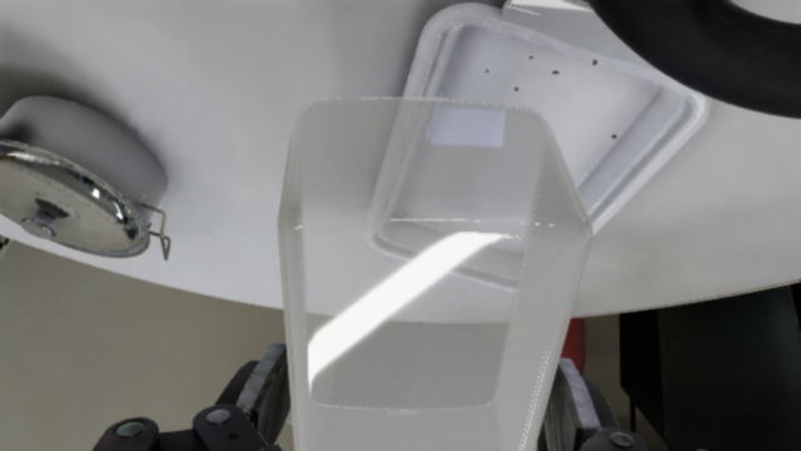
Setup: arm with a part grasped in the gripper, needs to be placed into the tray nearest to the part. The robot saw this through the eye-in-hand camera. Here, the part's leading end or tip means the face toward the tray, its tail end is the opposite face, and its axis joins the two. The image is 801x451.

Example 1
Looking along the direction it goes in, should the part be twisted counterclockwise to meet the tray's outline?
No.

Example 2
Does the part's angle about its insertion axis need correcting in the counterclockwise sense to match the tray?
No.

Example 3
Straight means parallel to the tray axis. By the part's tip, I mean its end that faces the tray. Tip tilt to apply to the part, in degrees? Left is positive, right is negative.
-12°

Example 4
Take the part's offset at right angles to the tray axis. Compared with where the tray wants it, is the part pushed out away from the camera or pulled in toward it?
Pushed out

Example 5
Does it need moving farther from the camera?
No.

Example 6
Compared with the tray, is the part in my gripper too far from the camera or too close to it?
It's too far from the camera.

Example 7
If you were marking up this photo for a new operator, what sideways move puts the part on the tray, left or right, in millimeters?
Right, 27.6 mm

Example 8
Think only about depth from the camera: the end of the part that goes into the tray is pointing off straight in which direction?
Away from the camera

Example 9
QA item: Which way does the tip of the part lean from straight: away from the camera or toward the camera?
The tip leans 25° away from the camera.
